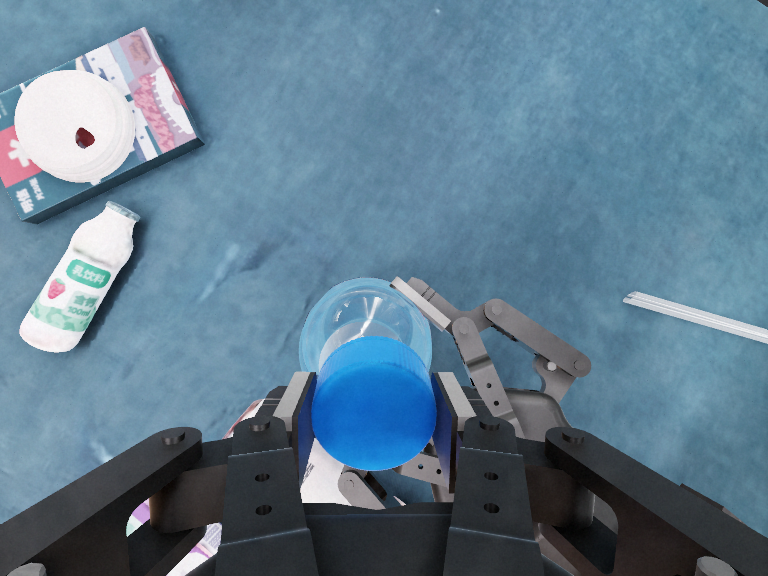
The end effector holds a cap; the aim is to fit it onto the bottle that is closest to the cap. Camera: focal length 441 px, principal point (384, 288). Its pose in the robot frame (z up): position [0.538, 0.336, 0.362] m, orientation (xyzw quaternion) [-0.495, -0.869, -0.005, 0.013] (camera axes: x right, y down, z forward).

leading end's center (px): (373, 387)
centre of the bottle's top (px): (363, 366)
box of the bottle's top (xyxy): [318, 321, 408, 411]
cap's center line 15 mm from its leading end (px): (374, 411)
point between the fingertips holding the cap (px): (373, 405)
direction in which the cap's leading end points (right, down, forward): [-0.02, -0.29, 0.96]
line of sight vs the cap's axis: 30°

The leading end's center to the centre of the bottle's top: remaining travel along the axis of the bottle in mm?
Hard to tell when looking along the axis: probably 0 to 17 mm. A side view would settle it.
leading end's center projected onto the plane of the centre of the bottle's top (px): (373, 383)
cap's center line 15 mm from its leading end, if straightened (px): (374, 397)
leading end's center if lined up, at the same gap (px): (363, 369)

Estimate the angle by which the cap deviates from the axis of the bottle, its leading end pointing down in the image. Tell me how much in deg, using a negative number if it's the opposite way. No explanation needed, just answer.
-17

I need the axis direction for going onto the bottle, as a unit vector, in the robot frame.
[0.00, 0.00, -1.00]

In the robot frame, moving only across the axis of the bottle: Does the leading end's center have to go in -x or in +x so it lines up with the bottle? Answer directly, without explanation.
-x

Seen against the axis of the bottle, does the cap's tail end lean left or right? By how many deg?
0°

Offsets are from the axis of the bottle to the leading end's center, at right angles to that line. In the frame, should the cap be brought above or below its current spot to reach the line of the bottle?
Above

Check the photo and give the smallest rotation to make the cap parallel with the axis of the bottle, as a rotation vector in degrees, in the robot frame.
[9, -15, 0]
